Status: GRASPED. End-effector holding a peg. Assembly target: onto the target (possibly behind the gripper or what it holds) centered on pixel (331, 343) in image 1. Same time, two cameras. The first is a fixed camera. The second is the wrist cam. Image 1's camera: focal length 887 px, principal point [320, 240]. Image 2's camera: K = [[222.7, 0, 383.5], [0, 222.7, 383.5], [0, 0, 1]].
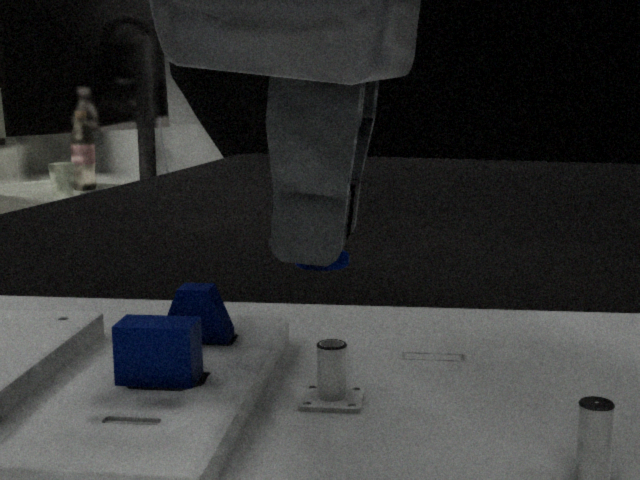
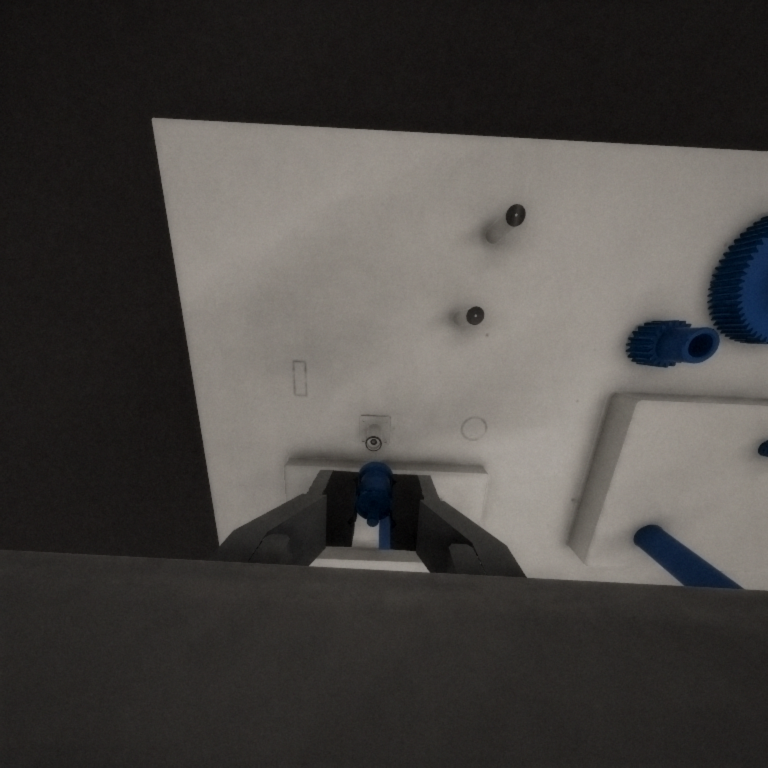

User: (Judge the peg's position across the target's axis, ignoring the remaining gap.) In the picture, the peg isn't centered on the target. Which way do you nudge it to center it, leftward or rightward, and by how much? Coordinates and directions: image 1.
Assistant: Rightward, 2.5 mm
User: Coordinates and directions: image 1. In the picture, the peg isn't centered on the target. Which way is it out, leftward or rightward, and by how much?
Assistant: Leftward, 2.5 mm
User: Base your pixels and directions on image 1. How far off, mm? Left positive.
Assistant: 2.5 mm
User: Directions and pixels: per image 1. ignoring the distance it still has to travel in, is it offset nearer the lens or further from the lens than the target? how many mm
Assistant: nearer the lens, 1.8 mm
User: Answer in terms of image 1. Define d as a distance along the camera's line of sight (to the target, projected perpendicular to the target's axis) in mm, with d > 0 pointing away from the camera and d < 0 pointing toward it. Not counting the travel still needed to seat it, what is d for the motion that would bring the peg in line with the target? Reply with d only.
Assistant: 1.8
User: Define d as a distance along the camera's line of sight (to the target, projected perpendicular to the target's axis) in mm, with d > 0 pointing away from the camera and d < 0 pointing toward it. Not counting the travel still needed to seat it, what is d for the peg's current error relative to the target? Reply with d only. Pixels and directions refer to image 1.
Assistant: -1.8
